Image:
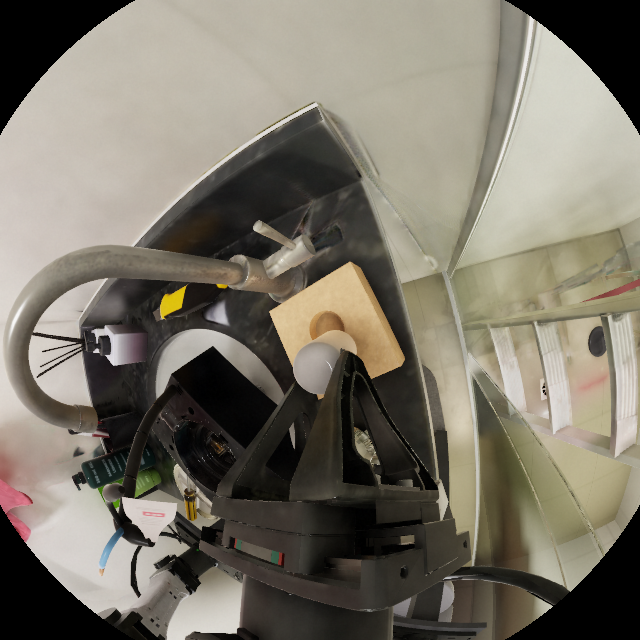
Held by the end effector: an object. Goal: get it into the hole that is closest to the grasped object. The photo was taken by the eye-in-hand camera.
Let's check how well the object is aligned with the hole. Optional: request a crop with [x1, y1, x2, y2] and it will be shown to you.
[260, 270, 400, 410]
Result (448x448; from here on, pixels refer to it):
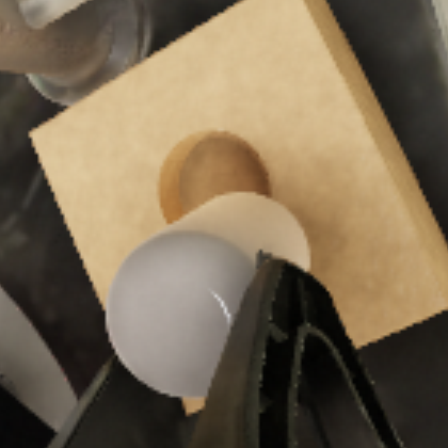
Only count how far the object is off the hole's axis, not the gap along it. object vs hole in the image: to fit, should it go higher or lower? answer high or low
high
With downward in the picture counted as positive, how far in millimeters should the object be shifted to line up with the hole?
-16.4 mm
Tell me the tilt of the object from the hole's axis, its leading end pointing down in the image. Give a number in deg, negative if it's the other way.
-6
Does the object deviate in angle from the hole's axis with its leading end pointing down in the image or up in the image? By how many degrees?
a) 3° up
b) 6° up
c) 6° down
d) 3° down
b
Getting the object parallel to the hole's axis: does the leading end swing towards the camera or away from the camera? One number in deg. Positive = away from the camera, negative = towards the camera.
-9
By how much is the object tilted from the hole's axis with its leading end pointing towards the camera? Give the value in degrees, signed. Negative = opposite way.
-9
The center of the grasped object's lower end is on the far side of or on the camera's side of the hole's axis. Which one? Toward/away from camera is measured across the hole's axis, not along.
Camera's side
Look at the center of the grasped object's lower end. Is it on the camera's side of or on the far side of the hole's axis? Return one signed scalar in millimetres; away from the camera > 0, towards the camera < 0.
-10.7
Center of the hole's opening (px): (212, 191)
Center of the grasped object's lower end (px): (245, 255)
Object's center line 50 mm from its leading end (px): (185, 319)
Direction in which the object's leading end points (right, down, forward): [0.26, -0.09, 0.96]
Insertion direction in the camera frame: [0.42, -0.03, 0.91]
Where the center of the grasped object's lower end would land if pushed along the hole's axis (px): (269, 246)
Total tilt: 11°
